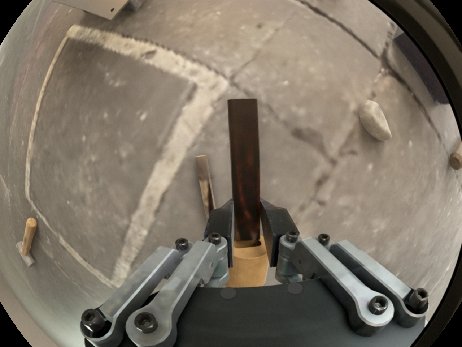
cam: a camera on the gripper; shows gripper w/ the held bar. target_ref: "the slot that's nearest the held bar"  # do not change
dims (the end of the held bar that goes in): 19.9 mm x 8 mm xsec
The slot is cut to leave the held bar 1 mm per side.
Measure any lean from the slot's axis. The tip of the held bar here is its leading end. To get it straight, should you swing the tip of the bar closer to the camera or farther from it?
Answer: closer
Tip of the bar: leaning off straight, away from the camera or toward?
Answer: Away
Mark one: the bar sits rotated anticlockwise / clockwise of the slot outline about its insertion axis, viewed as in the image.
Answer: clockwise
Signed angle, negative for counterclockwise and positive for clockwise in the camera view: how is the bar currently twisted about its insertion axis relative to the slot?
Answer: 15°
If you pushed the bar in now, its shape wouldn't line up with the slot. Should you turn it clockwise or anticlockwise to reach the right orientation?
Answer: Turn it anticlockwise.
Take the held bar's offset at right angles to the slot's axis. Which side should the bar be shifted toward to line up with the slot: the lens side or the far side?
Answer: the lens side
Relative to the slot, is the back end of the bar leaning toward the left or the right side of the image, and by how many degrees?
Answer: Toward the left side, 5 degrees
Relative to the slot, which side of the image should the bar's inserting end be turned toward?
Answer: Left
